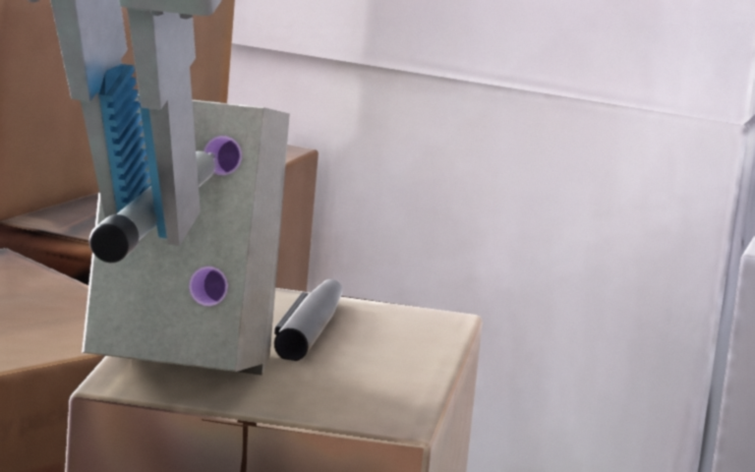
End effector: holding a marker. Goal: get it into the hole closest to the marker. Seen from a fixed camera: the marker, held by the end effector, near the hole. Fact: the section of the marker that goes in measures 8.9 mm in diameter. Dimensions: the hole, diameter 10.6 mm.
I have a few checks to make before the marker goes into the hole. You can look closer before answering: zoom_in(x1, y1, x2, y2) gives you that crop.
zoom_in(160, 100, 270, 210)
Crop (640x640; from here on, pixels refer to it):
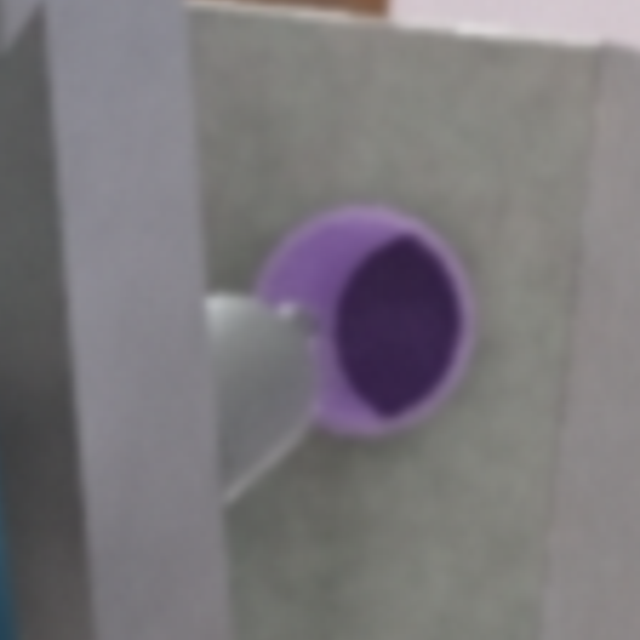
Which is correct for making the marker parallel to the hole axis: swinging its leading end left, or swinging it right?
left
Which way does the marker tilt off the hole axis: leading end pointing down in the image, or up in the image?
up
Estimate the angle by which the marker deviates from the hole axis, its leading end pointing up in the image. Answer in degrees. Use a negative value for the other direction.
19
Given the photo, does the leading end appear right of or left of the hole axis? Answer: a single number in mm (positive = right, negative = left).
-3.0
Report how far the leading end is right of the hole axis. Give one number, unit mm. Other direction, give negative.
-3.0
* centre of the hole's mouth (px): (361, 321)
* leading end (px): (303, 321)
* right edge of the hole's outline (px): (462, 320)
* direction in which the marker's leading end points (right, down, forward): [0.30, -0.34, 0.89]
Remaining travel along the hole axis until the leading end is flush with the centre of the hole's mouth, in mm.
Unclear when looking along the axis: roughly 0 to 9 mm. A look from the side would help.
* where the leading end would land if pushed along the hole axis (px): (304, 321)
